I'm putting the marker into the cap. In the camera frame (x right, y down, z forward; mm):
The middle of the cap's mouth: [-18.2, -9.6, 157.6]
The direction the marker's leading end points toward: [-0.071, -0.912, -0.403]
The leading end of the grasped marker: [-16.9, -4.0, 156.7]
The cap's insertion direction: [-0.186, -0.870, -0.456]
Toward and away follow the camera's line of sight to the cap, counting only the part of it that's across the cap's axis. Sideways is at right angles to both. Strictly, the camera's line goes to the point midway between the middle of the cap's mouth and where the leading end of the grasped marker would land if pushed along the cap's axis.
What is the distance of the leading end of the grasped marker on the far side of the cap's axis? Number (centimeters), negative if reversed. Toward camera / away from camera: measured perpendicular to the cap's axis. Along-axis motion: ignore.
-0.35
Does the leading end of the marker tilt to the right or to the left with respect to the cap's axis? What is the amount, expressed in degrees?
Right, 7 degrees
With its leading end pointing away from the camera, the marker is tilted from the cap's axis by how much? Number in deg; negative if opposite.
2
